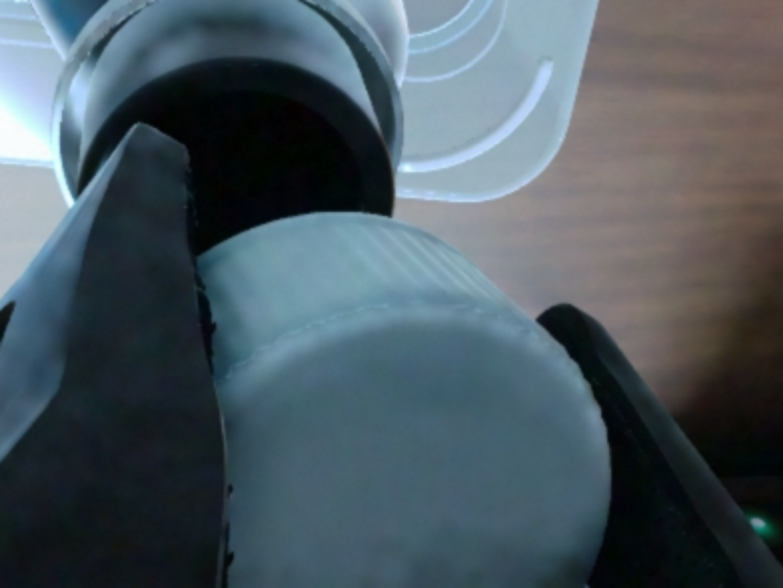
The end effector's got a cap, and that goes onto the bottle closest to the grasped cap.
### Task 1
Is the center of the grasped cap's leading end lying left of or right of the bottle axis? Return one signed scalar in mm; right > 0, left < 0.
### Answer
+2.9

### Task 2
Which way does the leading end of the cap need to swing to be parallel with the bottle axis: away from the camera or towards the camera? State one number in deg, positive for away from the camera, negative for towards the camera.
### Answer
-6

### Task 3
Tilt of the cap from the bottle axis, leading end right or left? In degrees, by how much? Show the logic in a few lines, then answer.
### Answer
Leading end at [312, 430]
10 mm back along its center line: [365, 509]
If it were straight, that would be at [329, 533]
The difference has a component of 38.3 px right
At about 16.84 px/mm, that's 38.3 / 16.84 = 2.3 mm
Its back end leans asin(2.3 / 10) = 13° that way, so its leading end points left
Answer: left, 13 degrees

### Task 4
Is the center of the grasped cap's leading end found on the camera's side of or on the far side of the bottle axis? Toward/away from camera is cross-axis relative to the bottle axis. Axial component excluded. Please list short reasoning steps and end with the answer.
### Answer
Leading end at [312, 430], bottle at [238, 208]
Gap along the axis ≈ 20.3 mm
Pushed straight on, it lands at [286, 275]
Its miss has a component of 72.8 px away from the camera
Scale that way ≈ 11.22 px/mm
Offset = 72.8 / 11.22 = 6.5 mm
Answer: far side

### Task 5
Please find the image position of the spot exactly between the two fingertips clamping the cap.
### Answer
[323, 273]

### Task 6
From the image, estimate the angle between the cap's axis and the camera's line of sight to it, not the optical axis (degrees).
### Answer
33 degrees

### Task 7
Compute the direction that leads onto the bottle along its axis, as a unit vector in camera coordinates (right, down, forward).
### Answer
[-0.13, -0.40, 0.91]

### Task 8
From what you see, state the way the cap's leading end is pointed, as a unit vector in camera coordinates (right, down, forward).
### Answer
[-0.34, -0.25, 0.91]
